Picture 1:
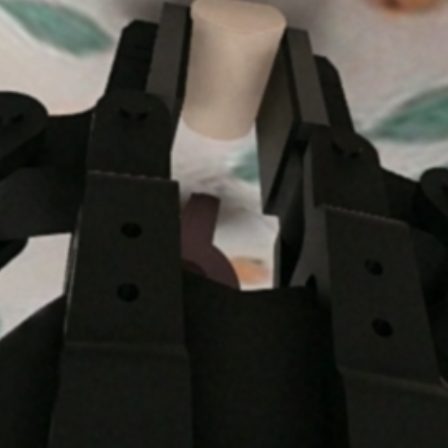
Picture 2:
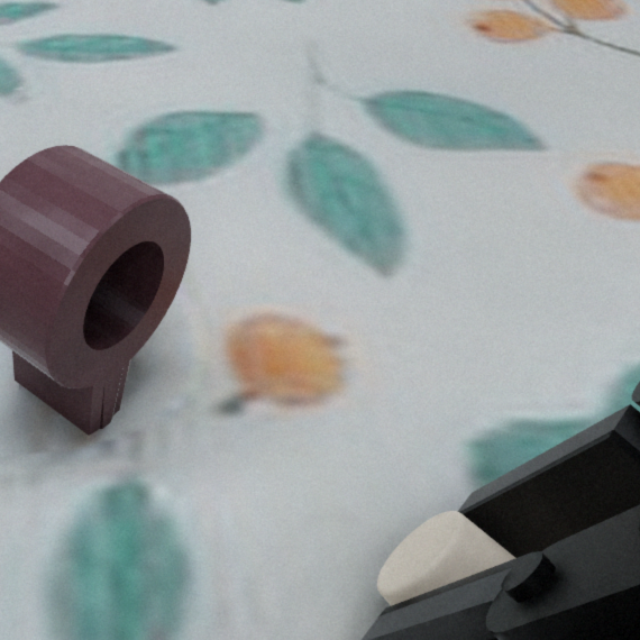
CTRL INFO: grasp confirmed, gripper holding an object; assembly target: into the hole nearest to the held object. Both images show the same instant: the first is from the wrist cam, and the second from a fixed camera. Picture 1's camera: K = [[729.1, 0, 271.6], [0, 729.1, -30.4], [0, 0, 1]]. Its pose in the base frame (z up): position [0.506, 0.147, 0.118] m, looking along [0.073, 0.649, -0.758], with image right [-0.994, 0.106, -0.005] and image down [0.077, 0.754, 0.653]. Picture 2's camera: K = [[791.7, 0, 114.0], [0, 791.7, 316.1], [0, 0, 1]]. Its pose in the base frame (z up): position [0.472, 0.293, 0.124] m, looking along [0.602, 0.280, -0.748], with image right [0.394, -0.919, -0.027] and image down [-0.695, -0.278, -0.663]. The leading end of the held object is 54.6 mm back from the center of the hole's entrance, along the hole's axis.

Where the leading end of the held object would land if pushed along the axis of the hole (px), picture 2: (122, 354)
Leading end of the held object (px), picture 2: (416, 549)
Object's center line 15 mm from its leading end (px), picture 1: (229, 61)
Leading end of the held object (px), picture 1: (216, 121)
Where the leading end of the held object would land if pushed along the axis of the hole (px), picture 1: (184, 244)
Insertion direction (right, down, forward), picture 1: [-0.21, 0.74, 0.64]
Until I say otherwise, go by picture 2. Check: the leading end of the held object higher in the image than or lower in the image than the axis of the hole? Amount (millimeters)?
Lower, 8 mm
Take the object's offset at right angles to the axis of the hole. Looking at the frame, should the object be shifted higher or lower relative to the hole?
Higher
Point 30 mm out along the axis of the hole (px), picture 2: (285, 396)
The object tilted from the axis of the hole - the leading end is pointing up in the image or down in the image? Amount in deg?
Up, 11.9 deg
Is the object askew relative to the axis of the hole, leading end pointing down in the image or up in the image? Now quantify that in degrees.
Up, 11.9 deg
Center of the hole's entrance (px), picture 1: (175, 294)
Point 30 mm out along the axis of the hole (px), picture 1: (191, 234)
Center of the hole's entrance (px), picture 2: (125, 296)
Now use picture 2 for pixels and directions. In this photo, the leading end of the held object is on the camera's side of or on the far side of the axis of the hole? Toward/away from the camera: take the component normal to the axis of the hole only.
Far side
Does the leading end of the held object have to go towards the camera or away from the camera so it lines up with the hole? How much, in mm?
Towards, 11 mm
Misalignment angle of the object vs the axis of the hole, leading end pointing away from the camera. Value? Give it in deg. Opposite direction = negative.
-18.7
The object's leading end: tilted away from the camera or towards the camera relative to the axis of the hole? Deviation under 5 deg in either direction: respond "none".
Towards
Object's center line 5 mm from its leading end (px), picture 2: (443, 576)
